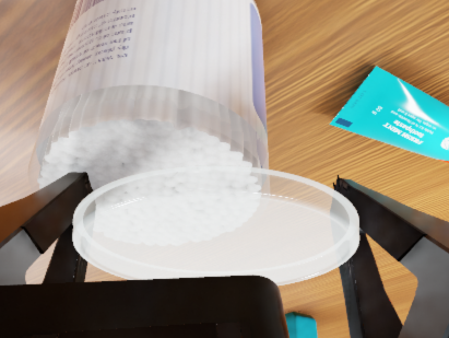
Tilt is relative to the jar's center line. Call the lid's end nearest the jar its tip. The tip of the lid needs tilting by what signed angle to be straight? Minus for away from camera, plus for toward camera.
-8°
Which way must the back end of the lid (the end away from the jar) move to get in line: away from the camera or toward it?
Toward it
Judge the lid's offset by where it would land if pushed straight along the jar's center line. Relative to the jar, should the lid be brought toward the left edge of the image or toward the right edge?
It should be brought toward the left edge.
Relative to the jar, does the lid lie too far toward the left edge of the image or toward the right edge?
It lies too far toward the right edge.
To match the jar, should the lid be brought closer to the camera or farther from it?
Farther
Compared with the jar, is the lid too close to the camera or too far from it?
Too close
